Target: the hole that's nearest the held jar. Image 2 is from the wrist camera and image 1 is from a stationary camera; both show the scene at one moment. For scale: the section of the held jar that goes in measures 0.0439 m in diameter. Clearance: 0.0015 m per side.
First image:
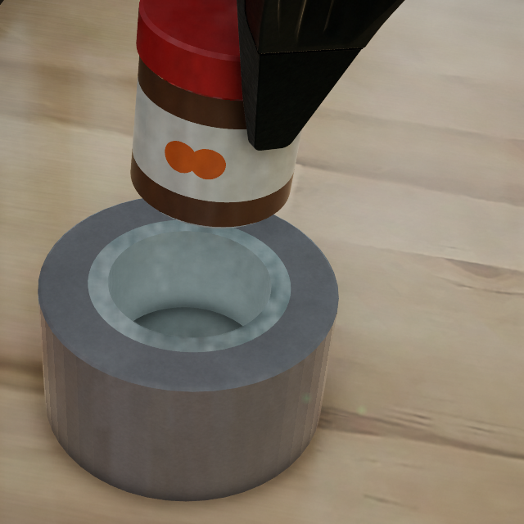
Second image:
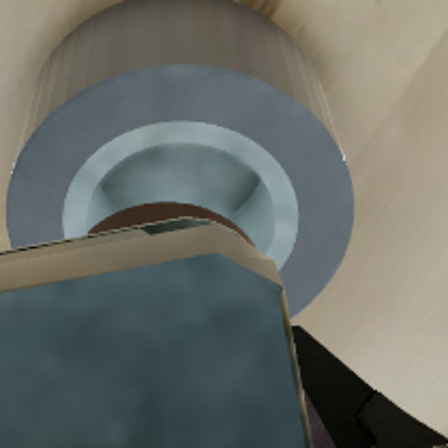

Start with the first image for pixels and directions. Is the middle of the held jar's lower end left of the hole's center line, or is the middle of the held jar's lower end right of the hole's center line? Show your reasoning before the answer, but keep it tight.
Leading end at [210, 183], hole at [190, 281]
Gap along the axis ≈ 31.0 mm
Pushed straight in, it lands at [205, 269]
Its miss has a component of 14.3 px right
Scale that way ≈ 3.45 px/mm
Offset = 14.3 / 3.45 = 4.1 mm
Final answer: Right
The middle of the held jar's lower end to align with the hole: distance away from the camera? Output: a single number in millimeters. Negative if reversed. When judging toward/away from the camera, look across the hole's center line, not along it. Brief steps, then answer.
The first image: leading end at [210, 183], hole at [190, 281]
The second image: leading end at [165, 285], hole at [181, 225]
Let g be the gap along the axis, d the offset away from the first image's camera, and s the offset to the right in the first image
s ≈ 4.1 mm
In the first image it looks 27.1 mm out along the axis: 0.76 g + 0.65 d - 0.01 s = 27.1
In the second image it looks -3.9 mm across the axis (right is positive): -0.94 d + 0.33 s = -3.9
Solving: g = 30.9 mm, d = 5.6 mm
Final answer: -5.6
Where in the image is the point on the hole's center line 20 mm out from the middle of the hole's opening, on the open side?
[192, 226]
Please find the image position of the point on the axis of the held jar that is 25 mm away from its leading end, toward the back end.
[220, 105]
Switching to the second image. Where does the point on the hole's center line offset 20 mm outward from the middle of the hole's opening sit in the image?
[182, 274]
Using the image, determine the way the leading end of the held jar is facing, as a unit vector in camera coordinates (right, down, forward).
[-0.04, -0.51, 0.86]
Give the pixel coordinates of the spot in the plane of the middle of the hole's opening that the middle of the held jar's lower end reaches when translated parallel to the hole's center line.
[164, 206]
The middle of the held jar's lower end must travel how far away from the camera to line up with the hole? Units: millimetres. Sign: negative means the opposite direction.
5.7
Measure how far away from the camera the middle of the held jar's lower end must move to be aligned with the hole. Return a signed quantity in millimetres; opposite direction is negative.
5.7
